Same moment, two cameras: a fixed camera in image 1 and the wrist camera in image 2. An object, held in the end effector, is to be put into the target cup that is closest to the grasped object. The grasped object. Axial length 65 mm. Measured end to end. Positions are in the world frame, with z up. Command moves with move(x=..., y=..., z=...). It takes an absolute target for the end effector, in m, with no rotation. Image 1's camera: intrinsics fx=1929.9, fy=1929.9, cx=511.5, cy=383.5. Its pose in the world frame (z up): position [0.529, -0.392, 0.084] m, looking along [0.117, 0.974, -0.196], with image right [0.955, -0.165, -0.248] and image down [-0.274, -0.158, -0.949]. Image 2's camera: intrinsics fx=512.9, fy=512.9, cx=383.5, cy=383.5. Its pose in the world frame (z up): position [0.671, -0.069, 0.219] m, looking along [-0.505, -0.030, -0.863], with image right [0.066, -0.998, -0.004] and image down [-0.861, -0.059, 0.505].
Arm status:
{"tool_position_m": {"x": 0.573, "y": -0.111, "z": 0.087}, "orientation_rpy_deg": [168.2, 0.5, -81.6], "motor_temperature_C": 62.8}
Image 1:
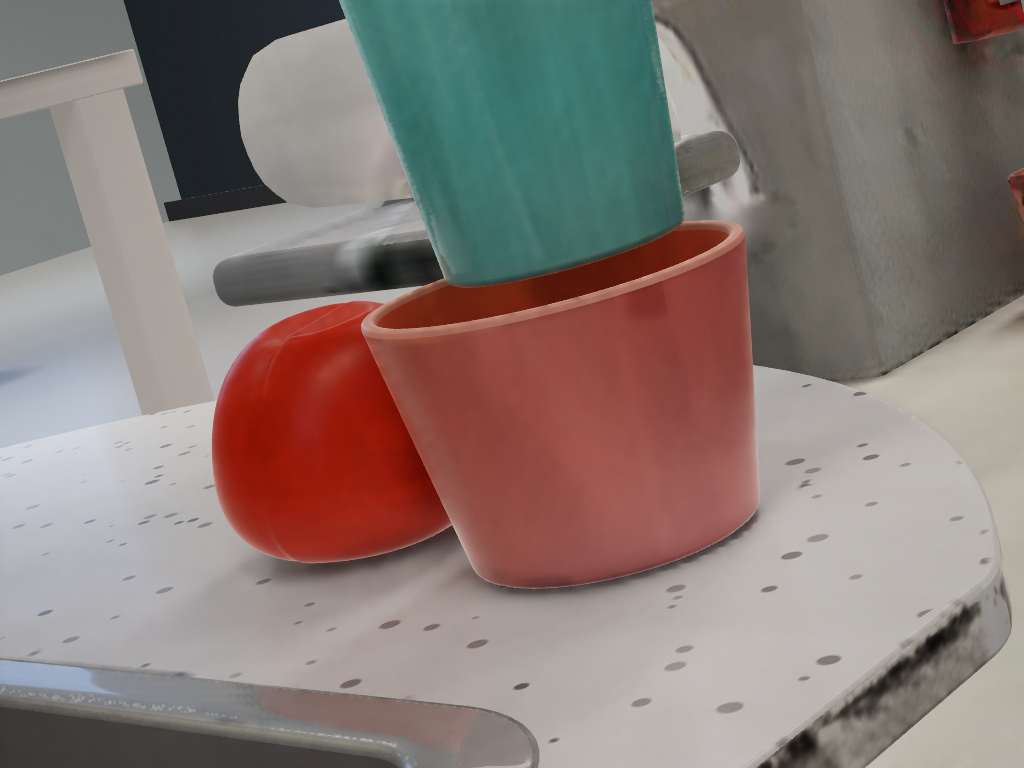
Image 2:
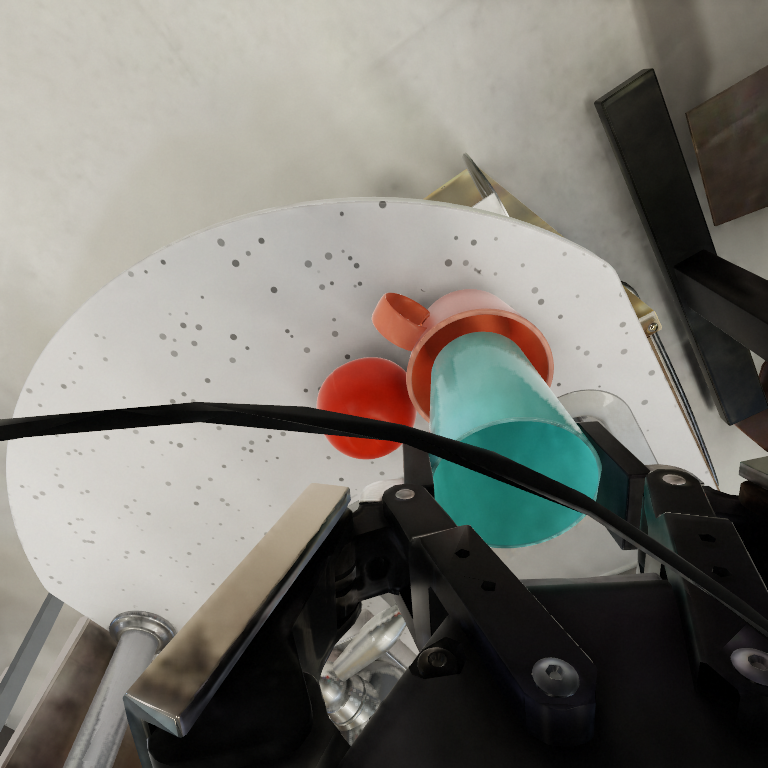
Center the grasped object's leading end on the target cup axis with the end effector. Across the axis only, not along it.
move(x=0.570, y=-0.112, z=0.087)
